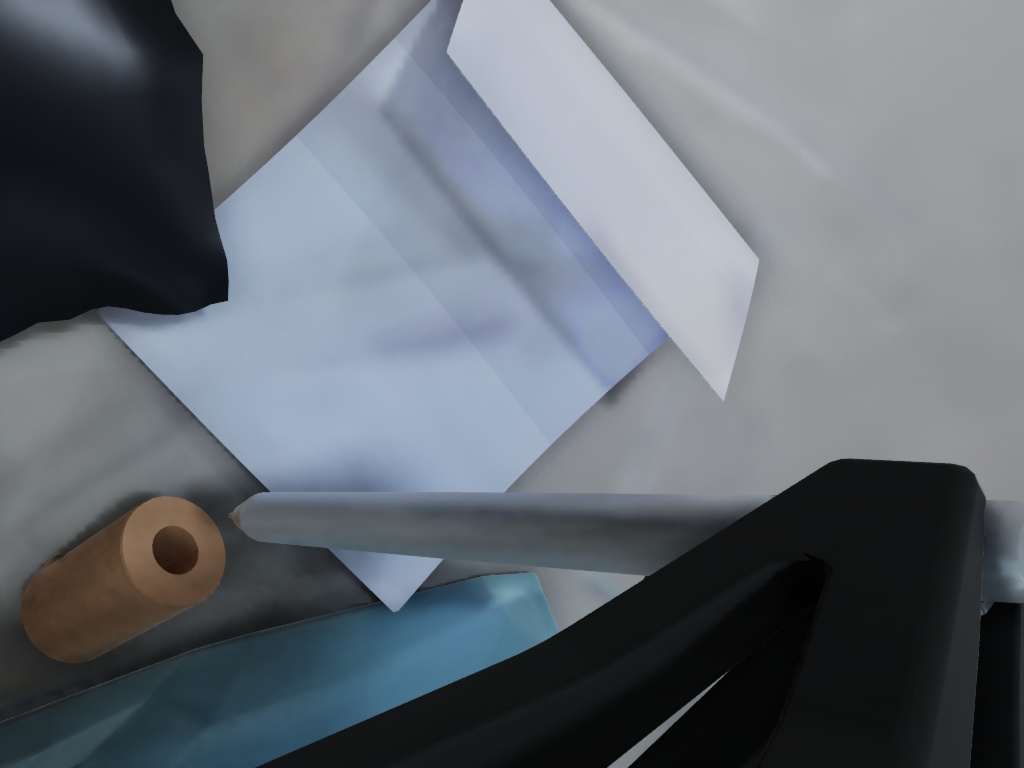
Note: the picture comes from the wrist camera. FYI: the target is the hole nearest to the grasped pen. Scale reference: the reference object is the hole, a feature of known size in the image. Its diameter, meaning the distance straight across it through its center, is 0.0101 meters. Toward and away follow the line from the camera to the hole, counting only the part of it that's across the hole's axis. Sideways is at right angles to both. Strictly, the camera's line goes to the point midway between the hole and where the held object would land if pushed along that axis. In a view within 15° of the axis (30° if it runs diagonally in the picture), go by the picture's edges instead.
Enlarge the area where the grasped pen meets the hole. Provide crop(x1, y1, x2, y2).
crop(30, 330, 390, 690)
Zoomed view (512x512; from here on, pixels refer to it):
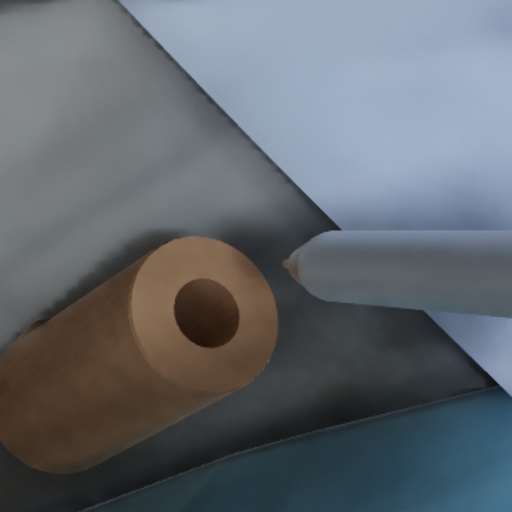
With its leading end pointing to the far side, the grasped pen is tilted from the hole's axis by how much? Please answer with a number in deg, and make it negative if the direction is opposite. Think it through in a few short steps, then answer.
Leading end at [285, 263]
30 mm back along its center line: [409, 270]
If it were straight, that would be at [427, 177]
The difference has a component of 51.2 px to the near side
At about 6.76 px/mm, that's 51.2 / 6.76 = 7.6 mm
Its back end leans asin(7.6 / 30) = 15° that way, so its leading end points to the far side
Final answer: +15
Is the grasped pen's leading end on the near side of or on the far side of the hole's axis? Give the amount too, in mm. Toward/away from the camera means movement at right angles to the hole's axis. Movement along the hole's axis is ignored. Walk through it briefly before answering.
Leading end at [285, 263], hole at [207, 312]
Gap along the axis ≈ 30.8 mm
Pushed straight in, it lands at [163, 337]
Its miss has a component of 50.2 px to the near side
Scale that way ≈ 6.37 px/mm
Offset = 50.2 / 6.37 = 7.9 mm
Final answer: 7.9 mm to the near side
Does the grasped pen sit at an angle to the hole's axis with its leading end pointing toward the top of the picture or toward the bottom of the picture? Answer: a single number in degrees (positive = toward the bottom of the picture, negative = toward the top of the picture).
-15
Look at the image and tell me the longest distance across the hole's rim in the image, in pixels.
72
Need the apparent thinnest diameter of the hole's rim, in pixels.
63
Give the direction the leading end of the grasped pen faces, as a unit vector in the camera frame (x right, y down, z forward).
[-0.65, 0.06, 0.76]
